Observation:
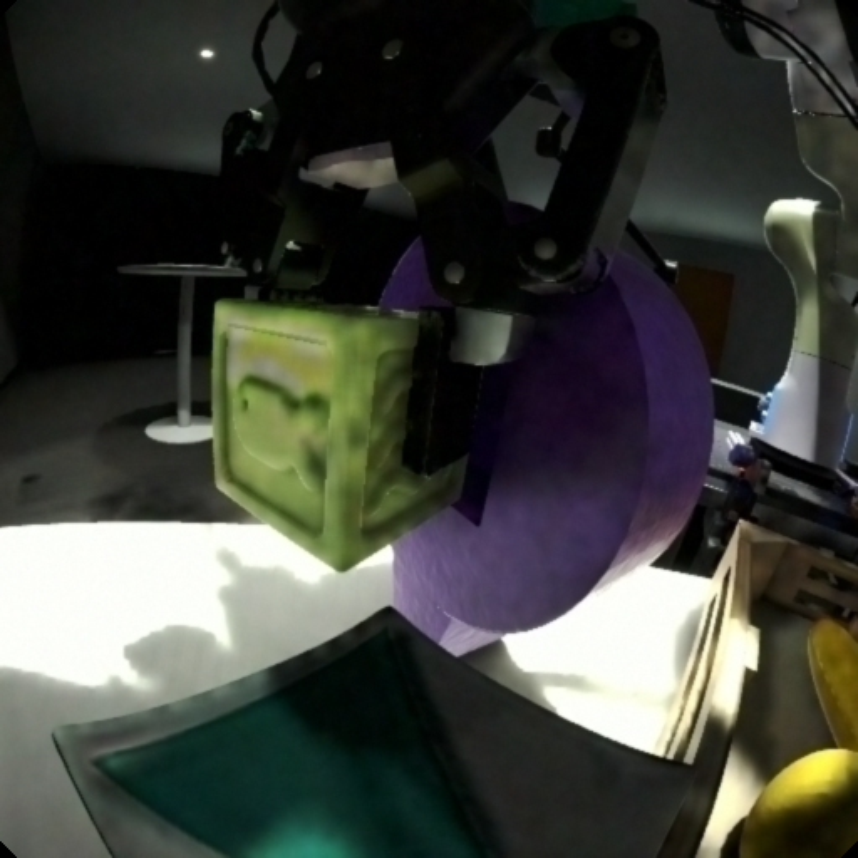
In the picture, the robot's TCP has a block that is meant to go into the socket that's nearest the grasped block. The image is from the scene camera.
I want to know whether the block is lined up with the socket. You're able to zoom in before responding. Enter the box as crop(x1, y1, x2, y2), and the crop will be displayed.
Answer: crop(140, 190, 580, 630)
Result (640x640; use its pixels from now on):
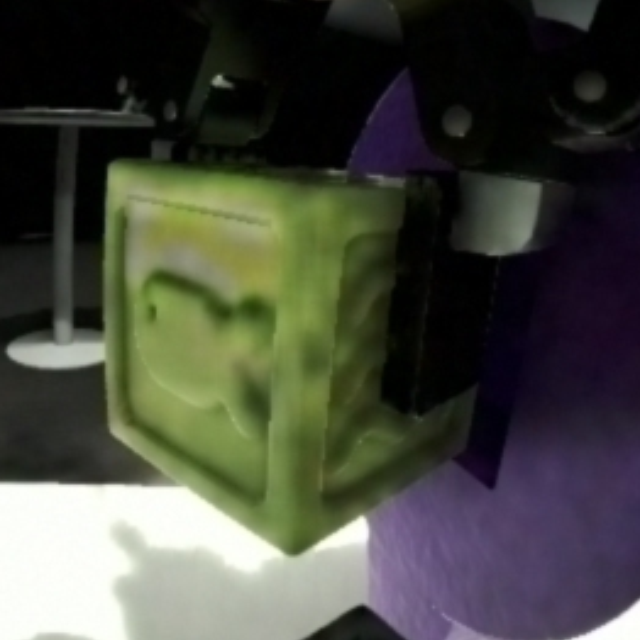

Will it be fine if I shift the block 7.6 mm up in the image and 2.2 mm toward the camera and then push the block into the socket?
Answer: No. That move goes the wrong way. Tilt the block's rear end 7.6 degrees up in the image and 24.4 degrees away from the camera, pivoting on its leading end. Move the block 7.6 mm down in the image and 2.2 mm toward the camera. Then push it straight in.

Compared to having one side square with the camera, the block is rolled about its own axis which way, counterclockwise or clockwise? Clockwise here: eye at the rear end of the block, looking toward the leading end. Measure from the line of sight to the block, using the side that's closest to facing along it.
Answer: Clockwise

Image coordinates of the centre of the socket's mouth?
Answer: (443, 332)

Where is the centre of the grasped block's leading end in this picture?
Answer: (382, 300)

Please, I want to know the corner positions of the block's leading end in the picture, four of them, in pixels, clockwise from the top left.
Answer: (307, 166), (513, 197), (468, 451), (288, 377)

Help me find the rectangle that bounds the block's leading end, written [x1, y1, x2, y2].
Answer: [288, 166, 513, 451]

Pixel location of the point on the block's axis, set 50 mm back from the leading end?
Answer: (199, 338)

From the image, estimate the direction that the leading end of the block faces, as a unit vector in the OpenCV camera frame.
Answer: [0.54, -0.18, 0.82]

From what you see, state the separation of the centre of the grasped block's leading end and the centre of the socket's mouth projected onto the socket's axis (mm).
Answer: 14.8 mm

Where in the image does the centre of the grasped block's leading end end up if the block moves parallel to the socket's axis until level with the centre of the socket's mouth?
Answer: (438, 300)

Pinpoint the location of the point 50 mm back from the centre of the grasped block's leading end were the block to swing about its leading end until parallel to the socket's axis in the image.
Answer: (153, 301)
